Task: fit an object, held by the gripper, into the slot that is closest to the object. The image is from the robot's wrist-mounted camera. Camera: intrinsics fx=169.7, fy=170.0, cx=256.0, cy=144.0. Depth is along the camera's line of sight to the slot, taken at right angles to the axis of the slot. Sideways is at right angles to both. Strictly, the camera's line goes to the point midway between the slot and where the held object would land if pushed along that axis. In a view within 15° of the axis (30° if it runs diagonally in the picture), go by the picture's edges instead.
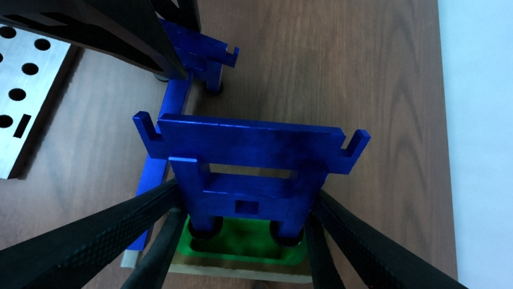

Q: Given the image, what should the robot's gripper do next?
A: Tilt the object's tail end 10° right and 5° to the near side, pivoting on its leading end. Shift the object 2 mm to the near side. Then push it straight in.
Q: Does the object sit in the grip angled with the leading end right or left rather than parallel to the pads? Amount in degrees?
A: 0°
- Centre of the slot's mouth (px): (243, 234)
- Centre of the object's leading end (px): (246, 227)
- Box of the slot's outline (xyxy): [185, 211, 296, 259]
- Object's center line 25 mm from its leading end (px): (247, 206)
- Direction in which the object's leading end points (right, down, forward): [-0.07, 0.77, 0.63]
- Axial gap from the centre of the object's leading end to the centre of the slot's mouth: 9 mm
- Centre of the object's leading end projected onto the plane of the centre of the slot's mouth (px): (244, 231)
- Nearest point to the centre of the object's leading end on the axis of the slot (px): (245, 230)
